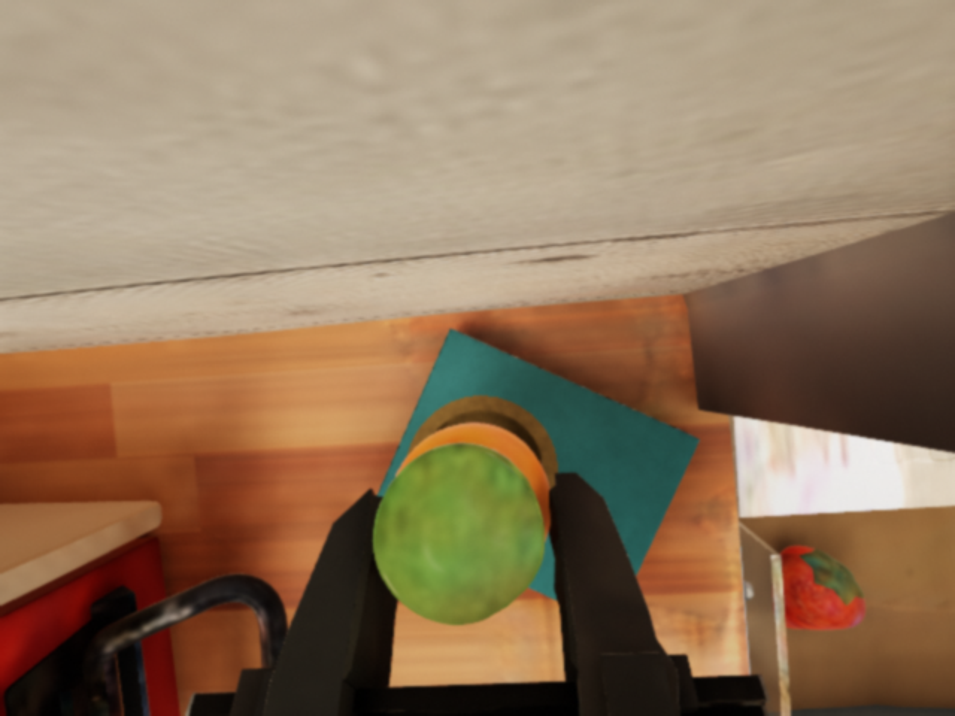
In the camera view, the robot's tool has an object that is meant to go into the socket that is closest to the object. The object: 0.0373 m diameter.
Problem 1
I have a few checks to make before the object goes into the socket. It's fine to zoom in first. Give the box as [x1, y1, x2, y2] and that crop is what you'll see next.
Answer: [330, 320, 690, 680]
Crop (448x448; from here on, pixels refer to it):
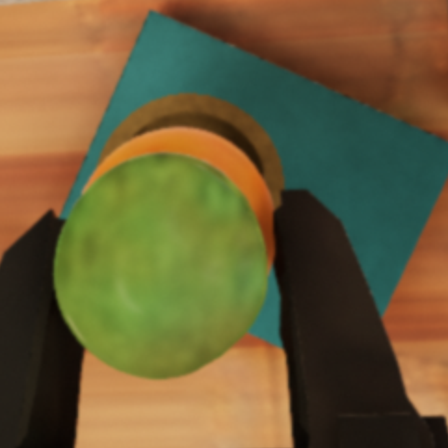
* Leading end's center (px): [181, 216]
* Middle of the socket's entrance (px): [188, 188]
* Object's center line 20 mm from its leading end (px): [173, 235]
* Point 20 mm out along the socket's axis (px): [183, 207]
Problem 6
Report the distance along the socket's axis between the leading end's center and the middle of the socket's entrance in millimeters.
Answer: Unclear from nearly end-on: probably 32 to 52 mm. A look from the side would help.
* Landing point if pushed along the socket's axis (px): [192, 173]
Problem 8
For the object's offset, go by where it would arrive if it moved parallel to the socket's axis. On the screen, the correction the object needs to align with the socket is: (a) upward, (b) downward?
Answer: (b) downward
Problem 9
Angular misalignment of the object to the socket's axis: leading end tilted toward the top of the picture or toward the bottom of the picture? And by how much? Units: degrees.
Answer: 6° down
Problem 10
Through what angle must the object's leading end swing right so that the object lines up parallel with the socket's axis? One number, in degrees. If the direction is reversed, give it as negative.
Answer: 0
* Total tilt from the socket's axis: 6°
